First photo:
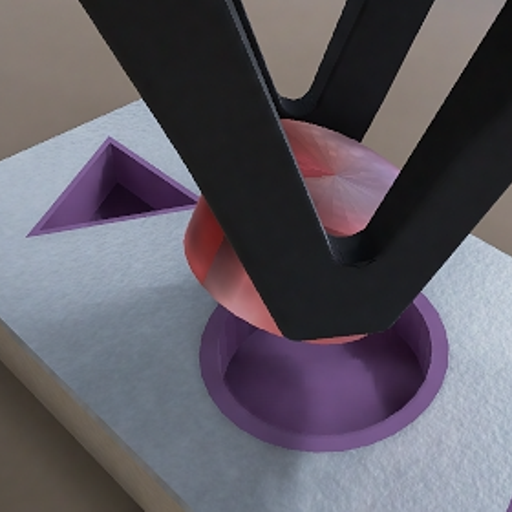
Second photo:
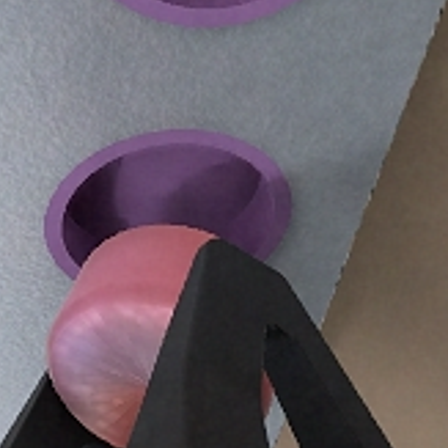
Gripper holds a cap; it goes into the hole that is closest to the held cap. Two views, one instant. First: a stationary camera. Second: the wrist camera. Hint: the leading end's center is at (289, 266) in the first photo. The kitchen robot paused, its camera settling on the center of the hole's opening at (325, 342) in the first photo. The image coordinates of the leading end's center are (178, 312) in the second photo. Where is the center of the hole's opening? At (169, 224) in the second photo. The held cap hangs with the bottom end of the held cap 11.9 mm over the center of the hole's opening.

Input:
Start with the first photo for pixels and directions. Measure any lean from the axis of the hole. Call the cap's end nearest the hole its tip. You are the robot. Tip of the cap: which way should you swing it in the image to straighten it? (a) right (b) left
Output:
a

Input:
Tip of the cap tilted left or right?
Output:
Left

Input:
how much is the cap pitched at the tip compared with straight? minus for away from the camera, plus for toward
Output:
+9°

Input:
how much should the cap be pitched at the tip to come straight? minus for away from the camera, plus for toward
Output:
-9°

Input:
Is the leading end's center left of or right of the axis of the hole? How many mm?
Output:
Left, 5.7 mm

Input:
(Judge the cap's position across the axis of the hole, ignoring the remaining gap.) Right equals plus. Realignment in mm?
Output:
5.7 mm

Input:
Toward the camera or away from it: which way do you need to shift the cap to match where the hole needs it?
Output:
Toward

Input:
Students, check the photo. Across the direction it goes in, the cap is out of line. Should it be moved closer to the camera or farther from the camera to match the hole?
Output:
Closer
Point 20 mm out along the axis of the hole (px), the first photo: (328, 247)
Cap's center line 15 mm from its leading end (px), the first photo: (328, 186)
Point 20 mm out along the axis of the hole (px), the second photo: (188, 325)
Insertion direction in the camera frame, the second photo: [-0.13, -0.75, 0.65]
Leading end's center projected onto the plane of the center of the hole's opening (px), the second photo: (168, 256)
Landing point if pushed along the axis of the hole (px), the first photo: (289, 320)

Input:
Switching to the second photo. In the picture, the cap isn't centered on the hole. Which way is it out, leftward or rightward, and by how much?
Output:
Leftward, 1.0 mm

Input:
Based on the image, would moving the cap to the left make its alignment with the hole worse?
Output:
Yes
